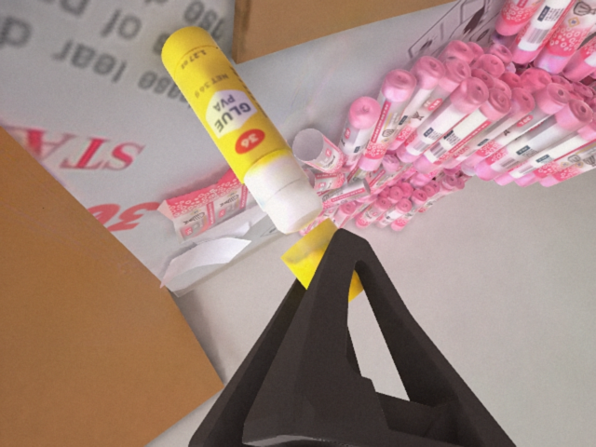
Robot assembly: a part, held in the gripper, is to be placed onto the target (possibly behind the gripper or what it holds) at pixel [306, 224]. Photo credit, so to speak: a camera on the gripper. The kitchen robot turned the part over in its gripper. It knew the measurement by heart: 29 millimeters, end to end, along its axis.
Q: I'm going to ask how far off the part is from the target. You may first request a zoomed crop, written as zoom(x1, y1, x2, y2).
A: zoom(230, 190, 380, 340)
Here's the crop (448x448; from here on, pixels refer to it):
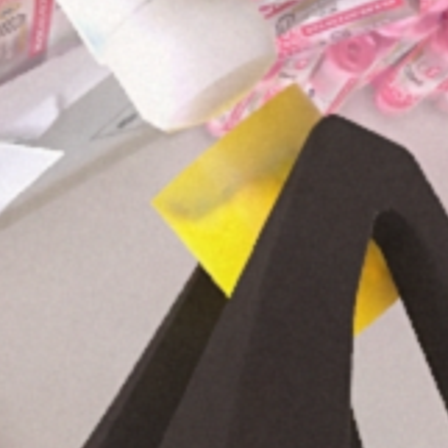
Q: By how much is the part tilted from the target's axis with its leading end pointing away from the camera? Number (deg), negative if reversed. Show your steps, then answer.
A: If it were straight, the part would be seen about 82° from end-on
It's seen about 87° from end-on
Its back end leans 87 - 82 = 5° away from the camera, so its leading end points towards the camera
=> -5
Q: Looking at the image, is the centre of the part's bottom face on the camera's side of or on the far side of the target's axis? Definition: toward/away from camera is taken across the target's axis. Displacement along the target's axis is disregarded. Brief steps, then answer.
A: Leading end at [223, 142], target at [228, 102]
Gap along the axis ≈ 3.3 mm
Pushed straight on, it lands at [210, 123]
Its miss has a component of 7.1 px away from the camera
Scale that way ≈ 1.26 px/mm
Offset = 7.1 / 1.26 = 5.6 mm
=> far side
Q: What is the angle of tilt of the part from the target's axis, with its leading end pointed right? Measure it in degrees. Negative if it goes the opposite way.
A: -5
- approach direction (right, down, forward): [-0.55, -0.81, 0.19]
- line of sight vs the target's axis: 80 deg
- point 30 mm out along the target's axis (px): [361, 295]
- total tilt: 8 deg
